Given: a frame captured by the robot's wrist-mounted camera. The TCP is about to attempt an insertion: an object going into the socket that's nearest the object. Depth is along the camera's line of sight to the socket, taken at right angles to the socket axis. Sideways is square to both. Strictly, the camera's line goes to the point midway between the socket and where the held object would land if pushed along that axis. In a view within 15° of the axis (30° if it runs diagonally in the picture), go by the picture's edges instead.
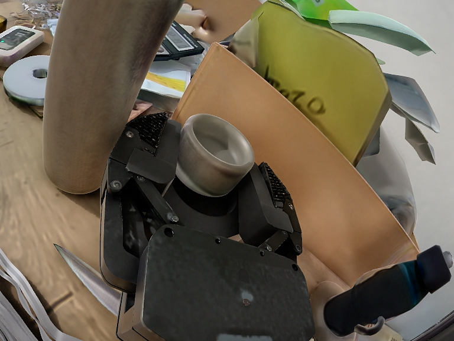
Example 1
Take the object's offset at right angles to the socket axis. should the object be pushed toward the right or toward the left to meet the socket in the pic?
toward the right

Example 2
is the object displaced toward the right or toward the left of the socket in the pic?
toward the left

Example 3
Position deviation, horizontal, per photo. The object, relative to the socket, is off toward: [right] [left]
Left

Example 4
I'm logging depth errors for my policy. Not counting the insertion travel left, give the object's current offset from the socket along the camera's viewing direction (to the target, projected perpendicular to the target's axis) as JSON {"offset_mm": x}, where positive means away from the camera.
{"offset_mm": 10.5}

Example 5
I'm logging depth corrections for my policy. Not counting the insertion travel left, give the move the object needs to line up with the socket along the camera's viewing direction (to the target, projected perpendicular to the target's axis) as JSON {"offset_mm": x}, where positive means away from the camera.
{"offset_mm": -10.5}
